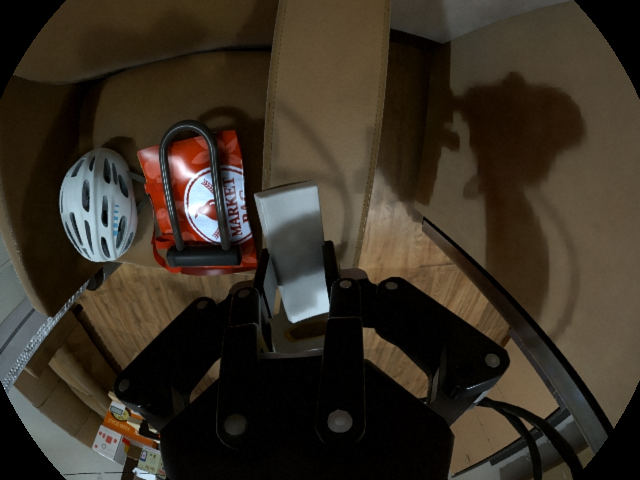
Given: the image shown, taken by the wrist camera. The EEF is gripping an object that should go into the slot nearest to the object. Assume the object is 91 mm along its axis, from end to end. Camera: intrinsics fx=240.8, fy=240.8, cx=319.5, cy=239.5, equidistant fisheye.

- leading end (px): [310, 314]
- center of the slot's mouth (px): [313, 330]
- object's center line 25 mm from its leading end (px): [305, 288]
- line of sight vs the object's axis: 41°
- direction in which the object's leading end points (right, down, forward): [0.11, 0.85, 0.52]
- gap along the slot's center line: 17.1 mm
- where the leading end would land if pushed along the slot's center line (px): [309, 330]
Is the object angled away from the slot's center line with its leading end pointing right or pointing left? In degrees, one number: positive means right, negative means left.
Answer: 11
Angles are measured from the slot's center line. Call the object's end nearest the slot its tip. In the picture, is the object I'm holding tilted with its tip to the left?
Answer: No
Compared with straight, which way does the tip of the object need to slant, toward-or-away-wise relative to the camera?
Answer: Toward the camera
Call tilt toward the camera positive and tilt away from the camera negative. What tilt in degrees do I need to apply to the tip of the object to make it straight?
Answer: +7°
